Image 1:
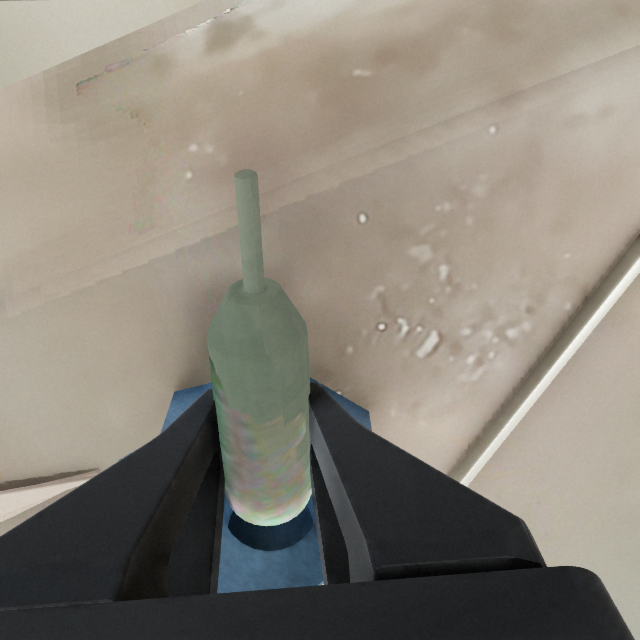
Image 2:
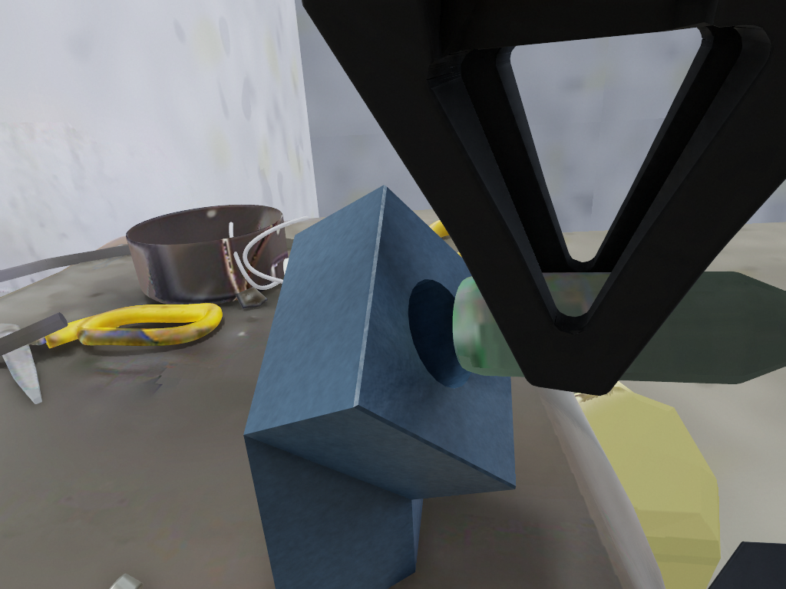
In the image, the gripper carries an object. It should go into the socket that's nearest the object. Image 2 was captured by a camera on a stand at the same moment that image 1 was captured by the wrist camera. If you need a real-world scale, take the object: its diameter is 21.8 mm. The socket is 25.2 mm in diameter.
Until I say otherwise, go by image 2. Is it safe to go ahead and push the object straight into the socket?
No. Swing the object's back end 18° up in the image and 10° closer to the camera, pivoting on its leading end. Then push it straight in.
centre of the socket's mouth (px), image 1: (270, 499)
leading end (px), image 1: (269, 492)
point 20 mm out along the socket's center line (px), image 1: (270, 471)
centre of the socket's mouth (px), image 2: (443, 332)
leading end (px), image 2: (466, 323)
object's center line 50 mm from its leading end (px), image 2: (738, 327)
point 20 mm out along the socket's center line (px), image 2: (524, 306)
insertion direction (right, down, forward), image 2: [-0.77, 0.31, 0.56]
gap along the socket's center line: 6 mm
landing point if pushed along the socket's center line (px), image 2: (443, 331)
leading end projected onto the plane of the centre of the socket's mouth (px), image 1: (269, 500)
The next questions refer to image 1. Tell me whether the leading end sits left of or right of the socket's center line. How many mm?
0 mm
